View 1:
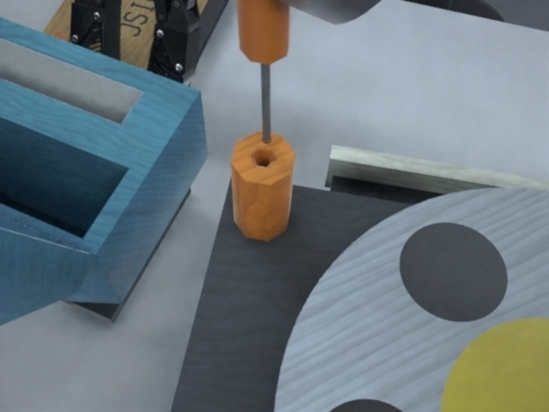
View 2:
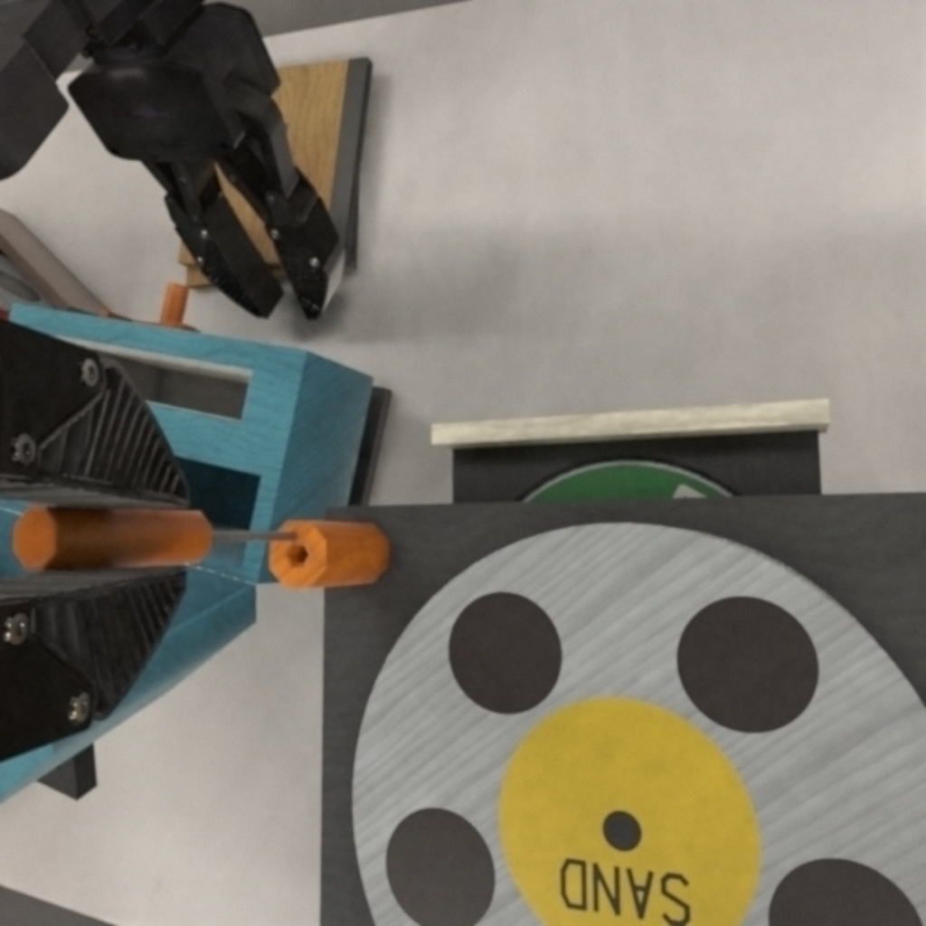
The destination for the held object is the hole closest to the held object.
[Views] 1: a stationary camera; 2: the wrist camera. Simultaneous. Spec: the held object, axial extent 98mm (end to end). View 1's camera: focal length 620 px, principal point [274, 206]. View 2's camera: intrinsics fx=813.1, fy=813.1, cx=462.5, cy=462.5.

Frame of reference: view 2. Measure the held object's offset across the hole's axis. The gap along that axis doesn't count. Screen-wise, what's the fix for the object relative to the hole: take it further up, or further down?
Take it further down on the screen.
